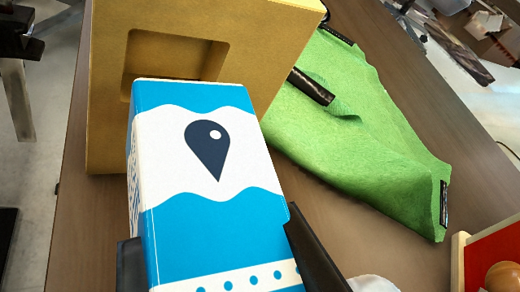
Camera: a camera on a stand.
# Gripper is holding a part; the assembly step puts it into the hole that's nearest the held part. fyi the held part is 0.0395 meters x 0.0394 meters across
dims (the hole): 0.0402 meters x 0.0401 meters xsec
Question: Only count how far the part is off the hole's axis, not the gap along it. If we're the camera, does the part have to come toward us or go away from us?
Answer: away from us
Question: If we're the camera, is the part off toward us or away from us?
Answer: toward us
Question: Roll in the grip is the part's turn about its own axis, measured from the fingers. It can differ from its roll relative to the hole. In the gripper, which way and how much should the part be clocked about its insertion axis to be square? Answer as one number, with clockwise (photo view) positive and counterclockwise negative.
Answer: -10°
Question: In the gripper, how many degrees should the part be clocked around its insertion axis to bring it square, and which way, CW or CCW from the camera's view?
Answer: 10° CCW
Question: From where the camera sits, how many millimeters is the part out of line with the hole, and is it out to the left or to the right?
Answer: 0.7 mm, to the right
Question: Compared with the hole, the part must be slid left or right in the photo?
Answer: Left
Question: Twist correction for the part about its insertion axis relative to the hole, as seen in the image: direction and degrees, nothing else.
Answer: clockwise 3°
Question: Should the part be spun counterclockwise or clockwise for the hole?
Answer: Clockwise
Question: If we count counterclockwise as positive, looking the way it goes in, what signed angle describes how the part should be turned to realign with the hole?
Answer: -3°
